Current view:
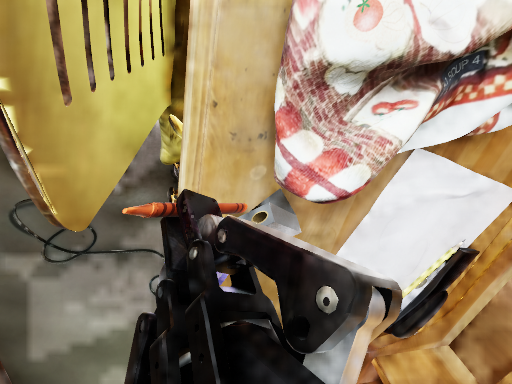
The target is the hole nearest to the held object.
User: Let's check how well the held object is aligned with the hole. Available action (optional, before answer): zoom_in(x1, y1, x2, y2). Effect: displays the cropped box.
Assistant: zoom_in(200, 170, 300, 270)
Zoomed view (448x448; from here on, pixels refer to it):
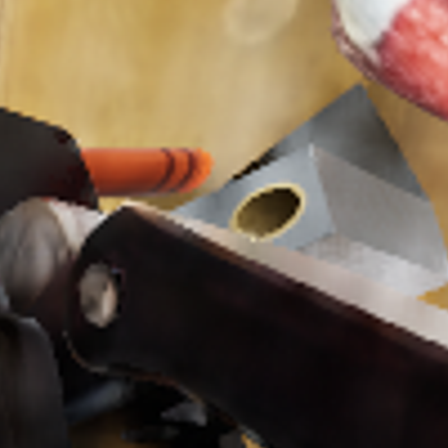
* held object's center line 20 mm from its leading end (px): (106, 173)
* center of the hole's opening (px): (267, 212)
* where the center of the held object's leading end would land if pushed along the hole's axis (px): (239, 191)
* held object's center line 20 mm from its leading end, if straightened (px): (109, 141)
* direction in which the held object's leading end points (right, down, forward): [0.55, 0.04, 0.83]
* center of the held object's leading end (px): (187, 171)
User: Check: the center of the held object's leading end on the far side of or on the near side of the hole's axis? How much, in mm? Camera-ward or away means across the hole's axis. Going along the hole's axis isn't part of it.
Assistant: far side, 7 mm
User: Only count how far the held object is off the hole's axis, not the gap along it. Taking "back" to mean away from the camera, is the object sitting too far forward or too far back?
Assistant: too far back
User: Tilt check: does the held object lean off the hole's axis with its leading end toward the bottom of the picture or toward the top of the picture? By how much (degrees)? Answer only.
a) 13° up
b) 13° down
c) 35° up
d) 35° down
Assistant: a
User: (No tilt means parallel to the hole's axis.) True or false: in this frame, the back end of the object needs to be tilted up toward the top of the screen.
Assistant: True
